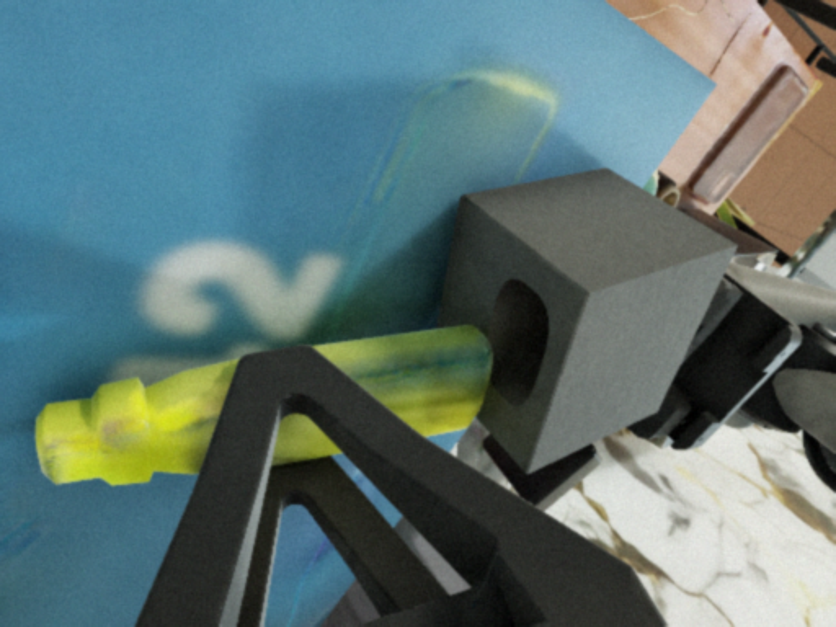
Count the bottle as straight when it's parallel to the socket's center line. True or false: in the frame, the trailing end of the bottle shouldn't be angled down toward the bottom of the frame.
False
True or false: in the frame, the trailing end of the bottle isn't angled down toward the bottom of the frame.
True
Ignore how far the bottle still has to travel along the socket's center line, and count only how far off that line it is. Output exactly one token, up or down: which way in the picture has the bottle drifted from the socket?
down
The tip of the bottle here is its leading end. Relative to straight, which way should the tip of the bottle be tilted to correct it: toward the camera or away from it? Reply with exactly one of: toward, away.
away
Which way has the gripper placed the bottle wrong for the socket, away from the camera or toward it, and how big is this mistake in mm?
Away from the camera, 15.3 mm.
